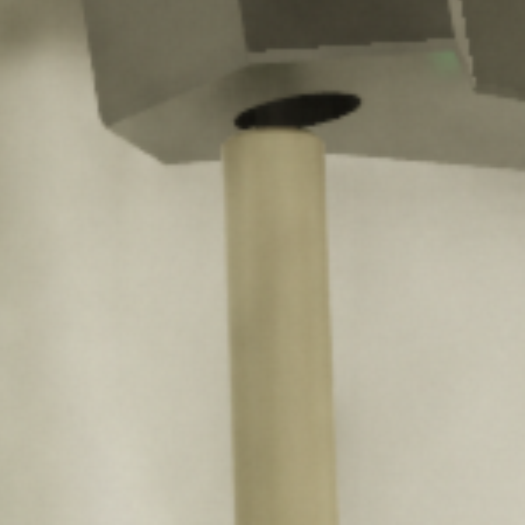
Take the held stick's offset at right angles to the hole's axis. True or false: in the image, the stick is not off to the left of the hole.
False

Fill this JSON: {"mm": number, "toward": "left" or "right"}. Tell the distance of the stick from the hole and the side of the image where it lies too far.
{"mm": 1.6, "toward": "left"}

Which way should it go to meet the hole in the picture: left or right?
Right

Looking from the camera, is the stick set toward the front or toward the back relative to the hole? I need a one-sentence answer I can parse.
It is set toward the front.

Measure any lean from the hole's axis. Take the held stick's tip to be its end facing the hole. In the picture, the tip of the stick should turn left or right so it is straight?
left

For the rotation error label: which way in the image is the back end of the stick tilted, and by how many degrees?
Left, 7°
